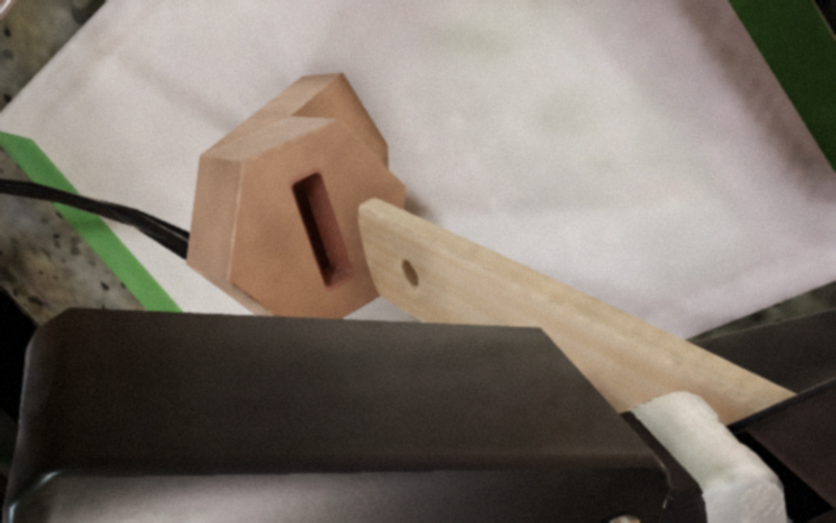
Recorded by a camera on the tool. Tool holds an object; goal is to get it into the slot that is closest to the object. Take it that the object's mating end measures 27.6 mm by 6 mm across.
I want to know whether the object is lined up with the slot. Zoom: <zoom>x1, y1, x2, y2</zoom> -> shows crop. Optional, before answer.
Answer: <zoom>250, 20, 670, 440</zoom>
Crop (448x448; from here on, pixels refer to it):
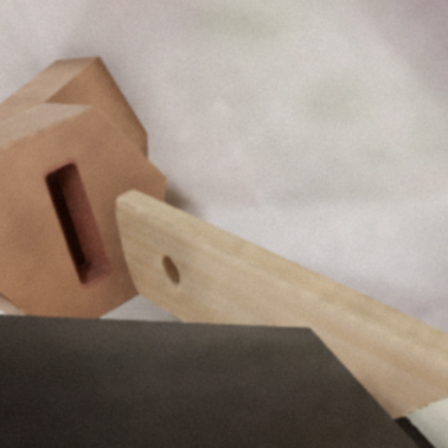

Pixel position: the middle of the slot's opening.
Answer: (78, 224)

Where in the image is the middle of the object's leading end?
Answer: (130, 239)

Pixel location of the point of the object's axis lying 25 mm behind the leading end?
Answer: (187, 269)

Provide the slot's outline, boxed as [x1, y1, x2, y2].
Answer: [43, 160, 110, 286]

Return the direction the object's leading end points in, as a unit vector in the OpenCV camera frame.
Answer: [-0.55, -0.28, 0.78]

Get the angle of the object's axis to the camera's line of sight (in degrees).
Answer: 35°

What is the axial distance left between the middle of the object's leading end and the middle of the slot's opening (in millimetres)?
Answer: 14.0 mm

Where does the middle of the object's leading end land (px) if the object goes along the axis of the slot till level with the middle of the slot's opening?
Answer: (99, 232)

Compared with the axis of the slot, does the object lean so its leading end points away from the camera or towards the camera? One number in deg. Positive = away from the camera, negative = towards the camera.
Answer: 1

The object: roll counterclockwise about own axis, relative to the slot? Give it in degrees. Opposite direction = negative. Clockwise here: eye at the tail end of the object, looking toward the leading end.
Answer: -1

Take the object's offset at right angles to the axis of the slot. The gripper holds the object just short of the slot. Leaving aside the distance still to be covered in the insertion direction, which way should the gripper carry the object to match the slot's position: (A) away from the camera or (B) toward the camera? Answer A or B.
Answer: B

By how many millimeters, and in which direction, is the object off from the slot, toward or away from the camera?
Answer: 6.7 mm away from the camera

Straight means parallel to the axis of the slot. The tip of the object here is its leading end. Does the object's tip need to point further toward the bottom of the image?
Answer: Yes
